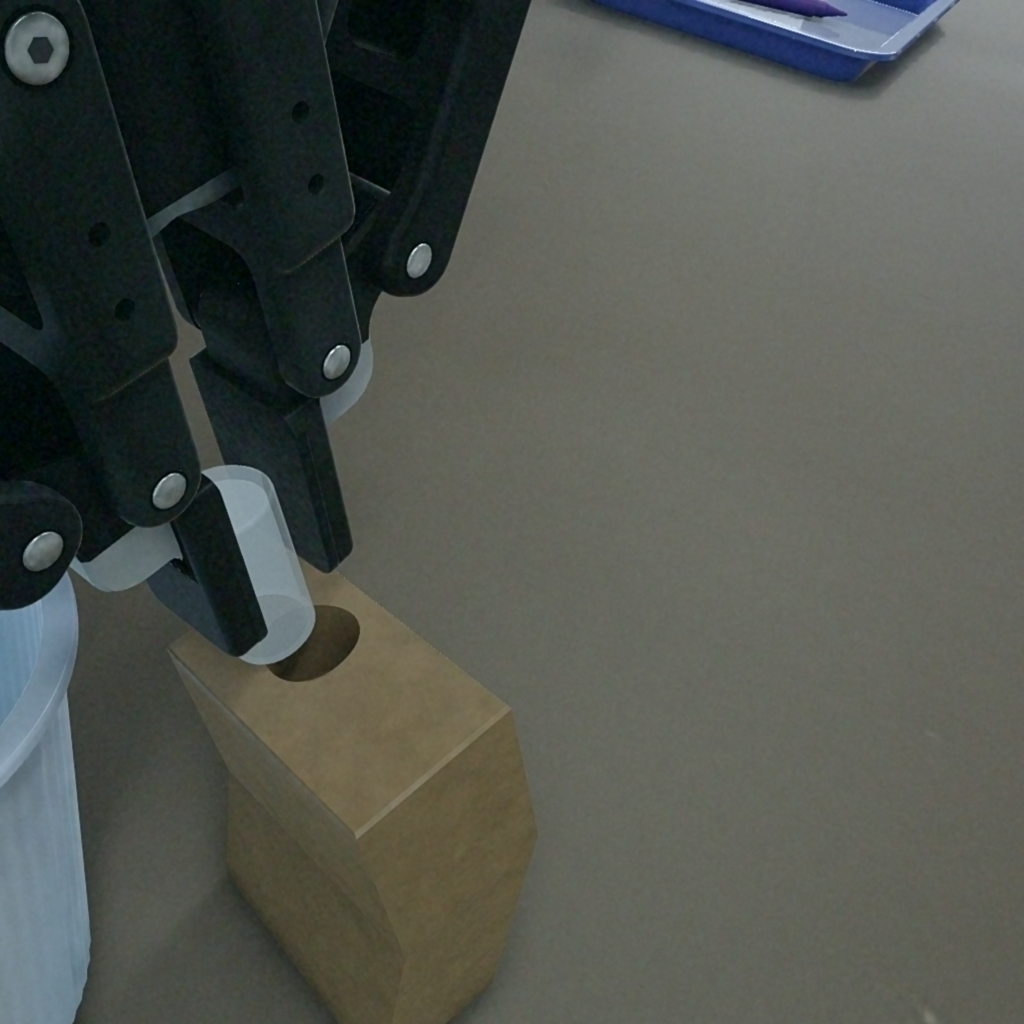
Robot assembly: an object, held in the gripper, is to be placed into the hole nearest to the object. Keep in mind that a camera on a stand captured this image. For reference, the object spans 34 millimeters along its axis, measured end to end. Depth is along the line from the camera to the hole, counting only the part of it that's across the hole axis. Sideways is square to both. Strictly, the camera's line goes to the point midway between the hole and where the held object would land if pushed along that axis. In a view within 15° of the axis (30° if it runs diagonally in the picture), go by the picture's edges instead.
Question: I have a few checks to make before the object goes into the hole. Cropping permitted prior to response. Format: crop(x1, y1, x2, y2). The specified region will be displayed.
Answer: crop(50, 360, 450, 760)
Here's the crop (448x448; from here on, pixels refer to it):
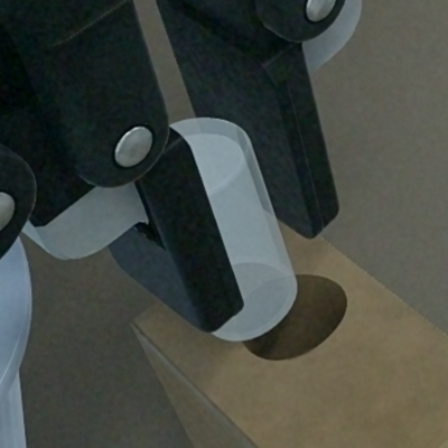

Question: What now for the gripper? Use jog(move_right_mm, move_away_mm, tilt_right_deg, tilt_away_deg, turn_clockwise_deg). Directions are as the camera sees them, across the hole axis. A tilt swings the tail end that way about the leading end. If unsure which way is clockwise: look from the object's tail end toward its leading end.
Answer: jog(5.4, -3.8, -2, 10, 0)
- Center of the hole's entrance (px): (290, 314)
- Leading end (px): (245, 296)
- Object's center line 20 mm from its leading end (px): (218, 219)
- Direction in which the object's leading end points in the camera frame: [0.03, 0.63, 0.77]
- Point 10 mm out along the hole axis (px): (274, 271)
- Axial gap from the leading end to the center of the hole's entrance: 3.6 mm
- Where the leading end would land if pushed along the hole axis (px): (251, 311)
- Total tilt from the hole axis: 10 degrees
